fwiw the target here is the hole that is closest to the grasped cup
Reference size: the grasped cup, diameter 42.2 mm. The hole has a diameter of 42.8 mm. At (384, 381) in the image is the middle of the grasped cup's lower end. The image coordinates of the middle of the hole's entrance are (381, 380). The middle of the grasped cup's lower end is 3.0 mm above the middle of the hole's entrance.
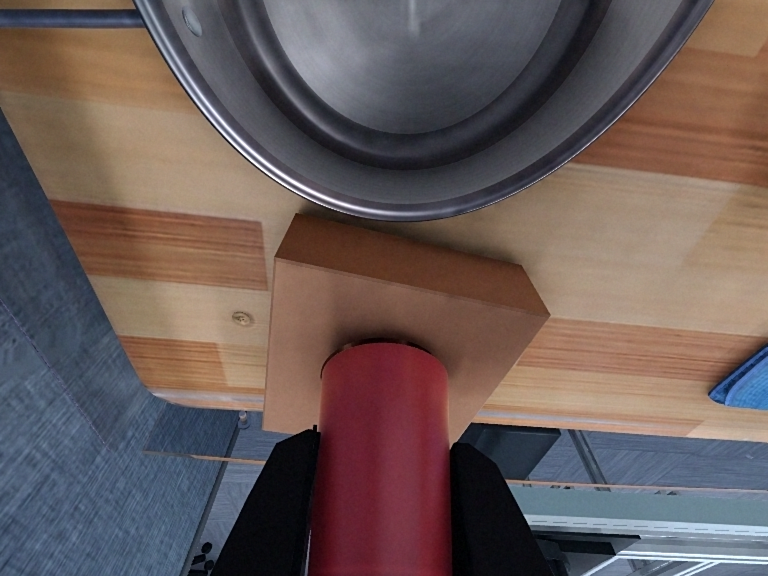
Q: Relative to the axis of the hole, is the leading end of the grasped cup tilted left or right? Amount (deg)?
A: right, 1°
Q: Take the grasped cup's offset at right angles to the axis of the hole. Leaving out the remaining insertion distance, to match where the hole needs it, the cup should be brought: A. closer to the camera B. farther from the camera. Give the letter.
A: B
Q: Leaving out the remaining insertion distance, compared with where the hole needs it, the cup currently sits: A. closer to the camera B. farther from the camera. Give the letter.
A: A
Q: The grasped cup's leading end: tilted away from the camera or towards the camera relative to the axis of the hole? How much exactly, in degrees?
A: towards, 6°
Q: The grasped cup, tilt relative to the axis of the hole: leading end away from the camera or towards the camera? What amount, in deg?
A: towards, 6°
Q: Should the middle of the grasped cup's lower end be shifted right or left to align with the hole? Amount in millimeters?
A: left, 1 mm
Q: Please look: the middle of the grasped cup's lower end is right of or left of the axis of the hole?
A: right
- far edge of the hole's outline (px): (381, 415)
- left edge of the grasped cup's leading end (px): (322, 379)
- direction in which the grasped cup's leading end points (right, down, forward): [0.02, -0.68, 0.73]
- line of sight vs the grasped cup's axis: 58°
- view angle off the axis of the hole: 53°
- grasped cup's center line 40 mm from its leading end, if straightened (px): (384, 516)
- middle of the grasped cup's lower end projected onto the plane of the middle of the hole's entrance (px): (384, 373)
